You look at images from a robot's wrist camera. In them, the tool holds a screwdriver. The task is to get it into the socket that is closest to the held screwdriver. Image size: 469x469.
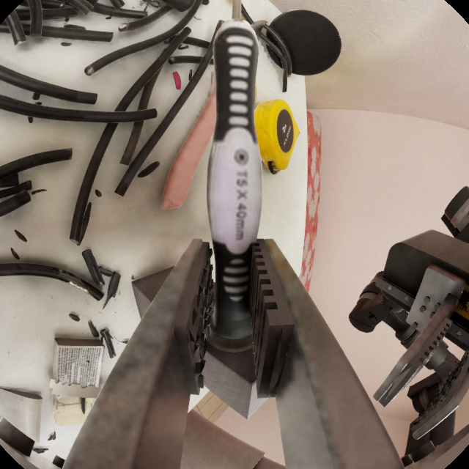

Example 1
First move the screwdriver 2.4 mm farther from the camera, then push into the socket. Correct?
Yes. It's already straight, so go ahead.
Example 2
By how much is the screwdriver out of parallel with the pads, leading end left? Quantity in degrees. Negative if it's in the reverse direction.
0
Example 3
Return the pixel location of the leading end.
[233, 324]
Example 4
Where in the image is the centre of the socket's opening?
[233, 330]
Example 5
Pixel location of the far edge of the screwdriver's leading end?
[233, 310]
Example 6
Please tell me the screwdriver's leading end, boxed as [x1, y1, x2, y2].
[208, 310, 258, 341]
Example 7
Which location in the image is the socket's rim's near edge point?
[233, 348]
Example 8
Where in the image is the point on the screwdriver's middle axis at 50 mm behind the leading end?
[235, 182]
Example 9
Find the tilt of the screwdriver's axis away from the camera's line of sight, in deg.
49°
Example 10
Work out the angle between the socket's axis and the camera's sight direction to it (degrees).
46°
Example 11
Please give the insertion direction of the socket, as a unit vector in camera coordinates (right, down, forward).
[-0.01, 0.95, 0.32]
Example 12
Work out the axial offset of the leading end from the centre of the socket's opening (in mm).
5.3 mm
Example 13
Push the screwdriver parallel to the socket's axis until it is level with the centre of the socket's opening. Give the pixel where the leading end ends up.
[233, 334]
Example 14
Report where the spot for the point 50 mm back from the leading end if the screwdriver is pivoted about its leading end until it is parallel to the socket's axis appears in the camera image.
[235, 183]
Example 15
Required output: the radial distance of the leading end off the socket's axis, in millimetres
2.5 mm
